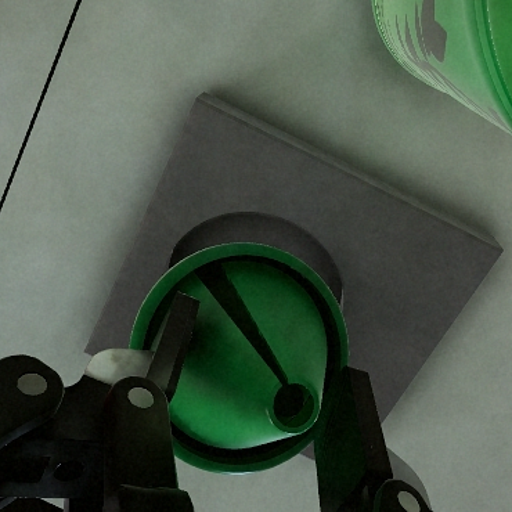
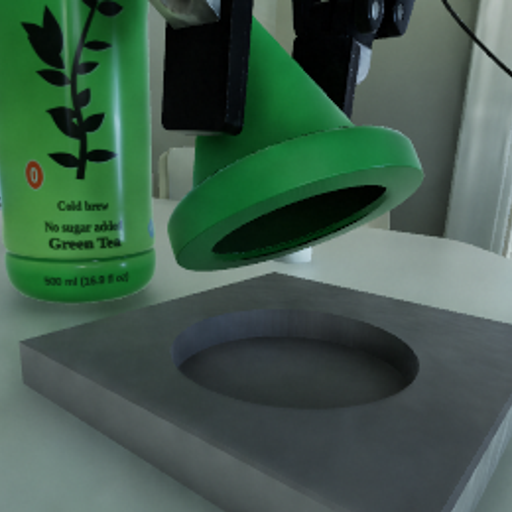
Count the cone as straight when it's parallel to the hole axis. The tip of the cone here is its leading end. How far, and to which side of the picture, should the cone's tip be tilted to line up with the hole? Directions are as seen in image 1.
11.5° to the right

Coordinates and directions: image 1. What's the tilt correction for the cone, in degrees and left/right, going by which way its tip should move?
11.5° right

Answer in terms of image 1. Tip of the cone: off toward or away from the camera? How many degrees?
Away, 28.8°

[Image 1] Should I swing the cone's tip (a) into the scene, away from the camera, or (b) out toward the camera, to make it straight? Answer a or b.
b
